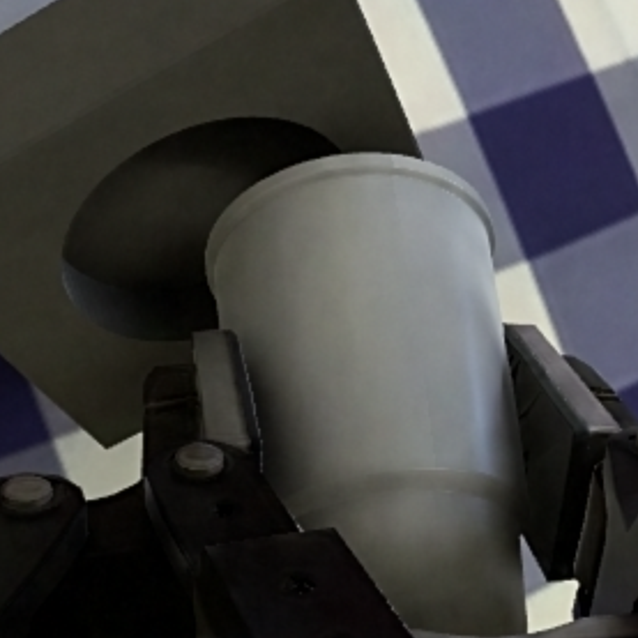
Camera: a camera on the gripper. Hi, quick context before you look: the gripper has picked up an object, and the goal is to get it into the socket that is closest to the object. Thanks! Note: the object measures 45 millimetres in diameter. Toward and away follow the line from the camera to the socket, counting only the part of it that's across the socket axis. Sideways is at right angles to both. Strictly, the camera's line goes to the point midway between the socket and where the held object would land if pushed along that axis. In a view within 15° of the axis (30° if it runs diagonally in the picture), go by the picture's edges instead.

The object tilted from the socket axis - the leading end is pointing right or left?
right

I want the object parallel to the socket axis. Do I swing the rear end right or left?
right

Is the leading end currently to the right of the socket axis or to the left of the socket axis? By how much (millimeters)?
right, 18.3 mm
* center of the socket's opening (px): (212, 238)
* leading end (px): (350, 251)
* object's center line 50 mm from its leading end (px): (388, 550)
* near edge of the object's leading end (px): (312, 158)
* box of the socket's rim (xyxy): [61, 116, 355, 341]
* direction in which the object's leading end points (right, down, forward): [0.01, -0.82, 0.57]
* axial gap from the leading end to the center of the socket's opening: 8.8 mm
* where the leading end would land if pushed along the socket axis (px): (329, 212)
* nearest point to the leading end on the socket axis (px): (230, 279)
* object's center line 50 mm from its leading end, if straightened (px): (488, 520)
